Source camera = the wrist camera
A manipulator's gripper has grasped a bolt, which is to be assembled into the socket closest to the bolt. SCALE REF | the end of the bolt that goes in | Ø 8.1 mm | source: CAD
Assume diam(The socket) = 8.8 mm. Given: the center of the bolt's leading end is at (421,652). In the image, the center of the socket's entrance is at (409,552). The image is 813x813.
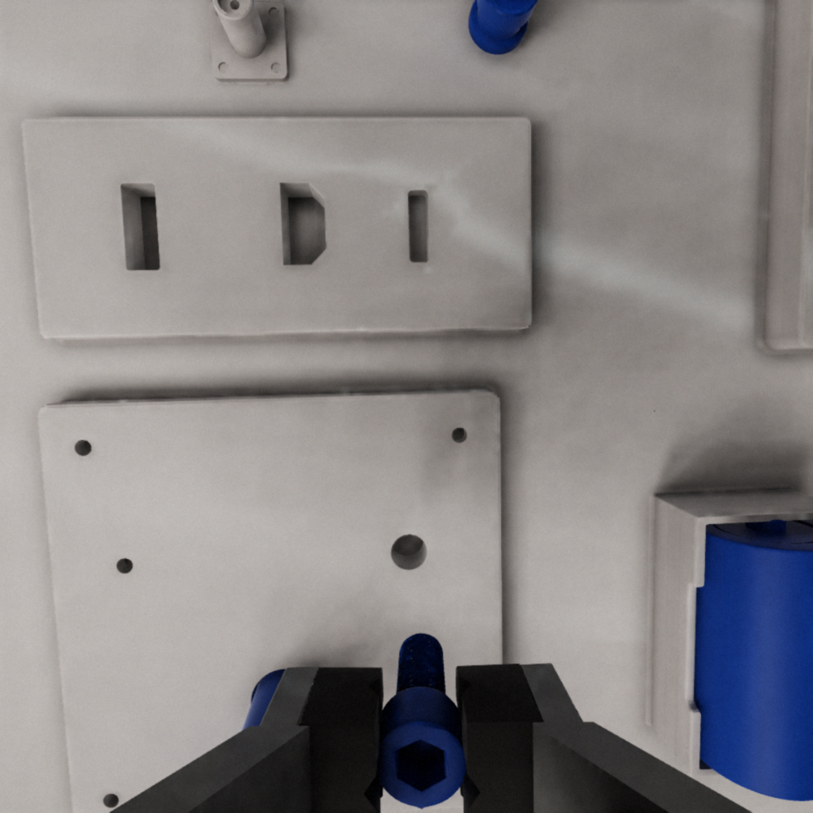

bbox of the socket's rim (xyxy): [391, 535, 426, 569]
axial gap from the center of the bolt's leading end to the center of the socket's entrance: 35 mm
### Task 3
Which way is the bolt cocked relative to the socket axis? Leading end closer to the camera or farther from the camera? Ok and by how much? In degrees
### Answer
farther, 1°
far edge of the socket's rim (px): (412,569)
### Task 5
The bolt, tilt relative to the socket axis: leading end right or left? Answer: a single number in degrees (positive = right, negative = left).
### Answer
+5
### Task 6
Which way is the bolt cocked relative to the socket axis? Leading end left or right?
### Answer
right
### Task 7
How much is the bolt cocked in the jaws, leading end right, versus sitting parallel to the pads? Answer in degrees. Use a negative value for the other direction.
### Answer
+1
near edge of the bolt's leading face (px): (417,631)
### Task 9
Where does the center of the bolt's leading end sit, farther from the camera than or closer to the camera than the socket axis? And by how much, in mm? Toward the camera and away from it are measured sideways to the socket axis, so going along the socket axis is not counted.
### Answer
farther, 6 mm
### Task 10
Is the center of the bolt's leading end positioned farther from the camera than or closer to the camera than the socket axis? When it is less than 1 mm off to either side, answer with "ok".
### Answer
farther
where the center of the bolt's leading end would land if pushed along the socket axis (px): (409,576)
